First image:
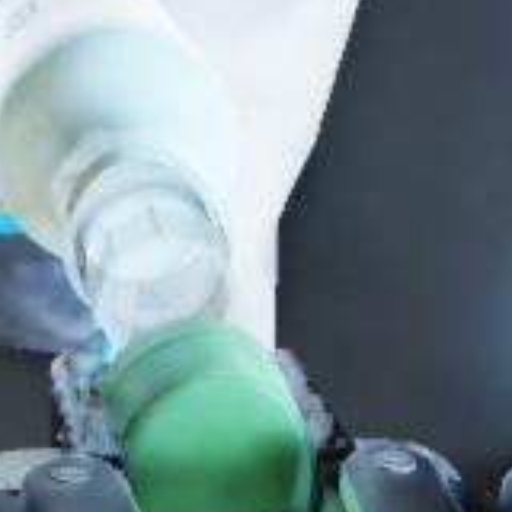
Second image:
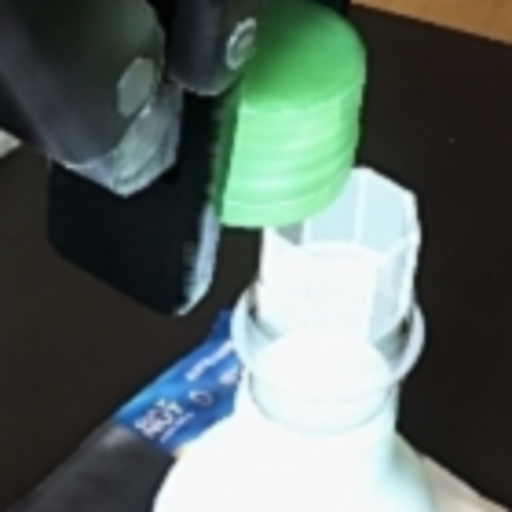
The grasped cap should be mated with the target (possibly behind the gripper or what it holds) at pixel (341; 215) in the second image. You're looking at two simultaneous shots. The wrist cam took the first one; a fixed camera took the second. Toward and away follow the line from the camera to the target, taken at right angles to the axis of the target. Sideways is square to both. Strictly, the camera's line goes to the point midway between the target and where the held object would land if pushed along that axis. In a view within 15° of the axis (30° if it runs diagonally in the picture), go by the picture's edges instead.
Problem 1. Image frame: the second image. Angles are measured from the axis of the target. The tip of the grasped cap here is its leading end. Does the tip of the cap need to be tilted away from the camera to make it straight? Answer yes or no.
no
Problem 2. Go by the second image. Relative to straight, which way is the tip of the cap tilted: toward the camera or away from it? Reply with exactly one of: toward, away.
away
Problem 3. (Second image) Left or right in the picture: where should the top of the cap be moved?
Left
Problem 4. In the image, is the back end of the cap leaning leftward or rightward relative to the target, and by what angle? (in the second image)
Rightward, 3°
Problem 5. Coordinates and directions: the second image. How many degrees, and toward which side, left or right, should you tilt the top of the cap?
3 degrees, left
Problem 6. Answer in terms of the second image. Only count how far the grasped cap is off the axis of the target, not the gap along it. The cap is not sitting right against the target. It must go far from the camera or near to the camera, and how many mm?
Near to the camera, by 3.0 mm.
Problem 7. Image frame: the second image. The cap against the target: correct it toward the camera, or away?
toward the camera
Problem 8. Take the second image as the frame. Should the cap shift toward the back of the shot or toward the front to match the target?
Toward the front
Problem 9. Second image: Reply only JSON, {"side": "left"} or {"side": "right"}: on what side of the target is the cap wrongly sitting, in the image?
{"side": "left"}
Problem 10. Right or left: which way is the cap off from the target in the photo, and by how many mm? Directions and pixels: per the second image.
Left, 12.1 mm
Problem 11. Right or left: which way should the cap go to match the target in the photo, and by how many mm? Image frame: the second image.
Right, 12.1 mm
